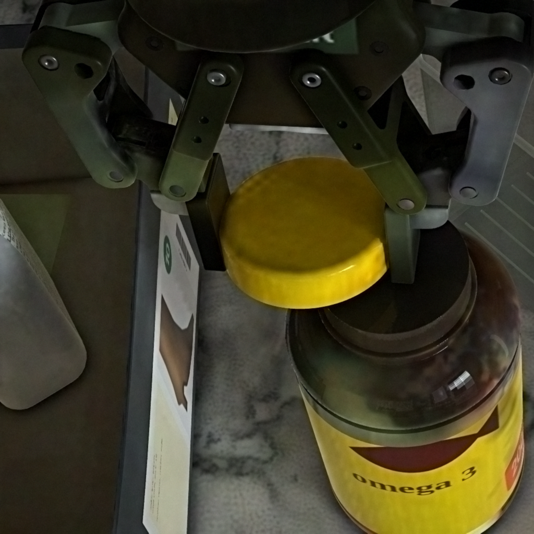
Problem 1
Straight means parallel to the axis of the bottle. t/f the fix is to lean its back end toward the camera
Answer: true
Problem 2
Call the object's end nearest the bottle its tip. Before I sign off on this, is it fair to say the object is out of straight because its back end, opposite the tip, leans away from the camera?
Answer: Yes
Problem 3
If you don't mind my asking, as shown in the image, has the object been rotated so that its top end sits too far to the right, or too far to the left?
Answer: Its top end sits 4° too far to the right.
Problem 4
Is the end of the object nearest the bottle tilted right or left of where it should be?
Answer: left
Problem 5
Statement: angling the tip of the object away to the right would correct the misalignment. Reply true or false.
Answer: true
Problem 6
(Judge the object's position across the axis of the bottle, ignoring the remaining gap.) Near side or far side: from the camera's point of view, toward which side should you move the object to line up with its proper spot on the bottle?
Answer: Near side
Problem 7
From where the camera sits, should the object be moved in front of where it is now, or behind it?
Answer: in front
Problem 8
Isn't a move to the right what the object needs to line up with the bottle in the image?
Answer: Yes
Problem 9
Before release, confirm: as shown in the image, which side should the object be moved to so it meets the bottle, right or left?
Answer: Right
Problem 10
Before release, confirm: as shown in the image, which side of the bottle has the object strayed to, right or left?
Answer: Left
